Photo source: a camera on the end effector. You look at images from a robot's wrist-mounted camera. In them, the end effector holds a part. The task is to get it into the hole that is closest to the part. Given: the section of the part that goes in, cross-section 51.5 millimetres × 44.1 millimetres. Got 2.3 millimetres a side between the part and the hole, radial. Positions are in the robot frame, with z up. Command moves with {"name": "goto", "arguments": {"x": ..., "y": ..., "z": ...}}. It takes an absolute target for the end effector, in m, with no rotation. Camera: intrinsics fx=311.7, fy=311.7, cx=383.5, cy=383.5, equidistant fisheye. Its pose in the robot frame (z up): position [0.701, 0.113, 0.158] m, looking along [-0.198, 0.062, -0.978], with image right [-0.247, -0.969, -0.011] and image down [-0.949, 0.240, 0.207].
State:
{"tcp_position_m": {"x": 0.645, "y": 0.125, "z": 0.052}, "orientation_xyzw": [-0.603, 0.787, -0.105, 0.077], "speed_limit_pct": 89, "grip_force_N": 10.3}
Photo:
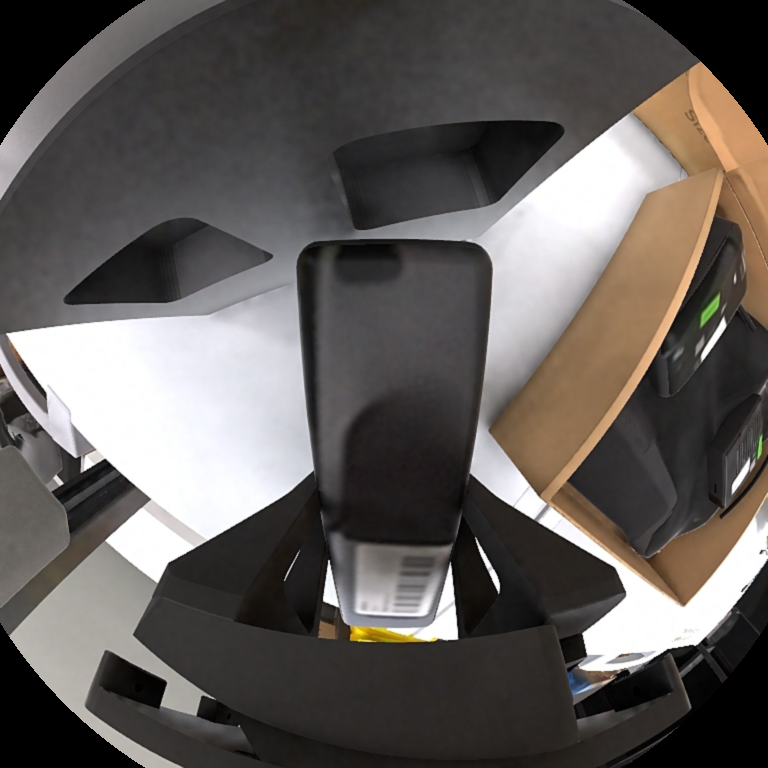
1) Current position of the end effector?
{"x": 0.645, "y": 0.125, "z": 0.052}

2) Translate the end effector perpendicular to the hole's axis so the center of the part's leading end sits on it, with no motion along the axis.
{"name": "goto", "arguments": {"x": 0.645, "y": 0.110, "z": 0.065}}

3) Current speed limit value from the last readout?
89%
